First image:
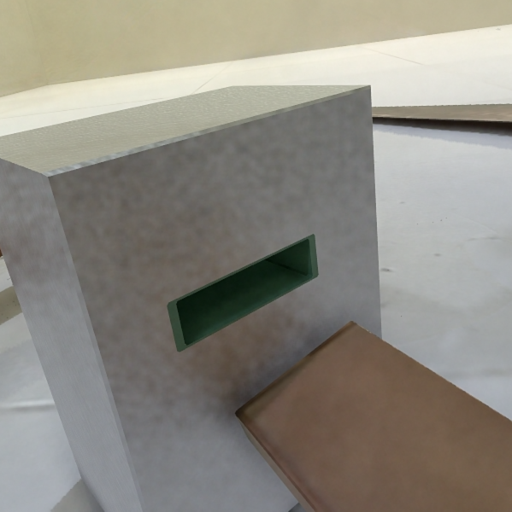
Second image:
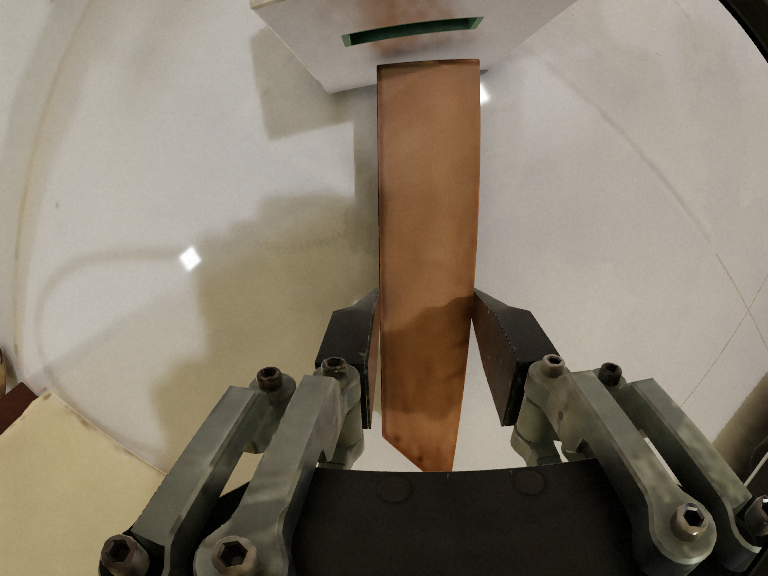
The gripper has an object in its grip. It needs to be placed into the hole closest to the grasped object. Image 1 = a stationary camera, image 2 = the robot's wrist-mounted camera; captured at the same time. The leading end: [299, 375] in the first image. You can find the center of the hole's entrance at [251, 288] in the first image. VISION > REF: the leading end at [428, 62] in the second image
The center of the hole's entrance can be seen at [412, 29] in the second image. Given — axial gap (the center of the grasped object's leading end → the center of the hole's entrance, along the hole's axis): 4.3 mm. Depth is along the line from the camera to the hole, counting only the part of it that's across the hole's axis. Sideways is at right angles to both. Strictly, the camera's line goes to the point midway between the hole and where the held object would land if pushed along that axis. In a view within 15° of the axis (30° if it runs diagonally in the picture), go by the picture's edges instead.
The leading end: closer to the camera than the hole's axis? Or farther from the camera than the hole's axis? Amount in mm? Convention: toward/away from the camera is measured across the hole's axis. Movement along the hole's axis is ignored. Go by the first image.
Farther, 22 mm
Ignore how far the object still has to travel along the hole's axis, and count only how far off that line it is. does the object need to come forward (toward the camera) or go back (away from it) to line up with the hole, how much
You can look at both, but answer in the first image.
forward, 22 mm
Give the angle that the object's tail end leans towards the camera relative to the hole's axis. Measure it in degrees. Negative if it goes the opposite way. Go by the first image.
7
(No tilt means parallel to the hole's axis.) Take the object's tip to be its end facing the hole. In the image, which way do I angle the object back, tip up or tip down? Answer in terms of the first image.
Tip down
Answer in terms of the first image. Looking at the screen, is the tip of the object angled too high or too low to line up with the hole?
Too high
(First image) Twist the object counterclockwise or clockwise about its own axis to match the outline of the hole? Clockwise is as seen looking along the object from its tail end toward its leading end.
Clockwise
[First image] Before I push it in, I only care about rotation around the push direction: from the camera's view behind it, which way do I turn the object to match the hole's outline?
Clockwise
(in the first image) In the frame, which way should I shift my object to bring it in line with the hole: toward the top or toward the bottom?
top
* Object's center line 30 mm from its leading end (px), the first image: [395, 459]
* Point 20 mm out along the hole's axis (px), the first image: [323, 320]
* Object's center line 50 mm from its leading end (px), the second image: [429, 205]
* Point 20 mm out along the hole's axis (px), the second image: [427, 95]
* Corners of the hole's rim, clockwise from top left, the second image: [348, 34], [477, 17], [469, 29], [351, 45]
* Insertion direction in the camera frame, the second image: [-0.19, -0.92, -0.33]
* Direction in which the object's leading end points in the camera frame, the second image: [-0.01, -0.94, -0.34]
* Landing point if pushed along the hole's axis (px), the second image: [426, 50]
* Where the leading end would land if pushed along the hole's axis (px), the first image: [286, 367]
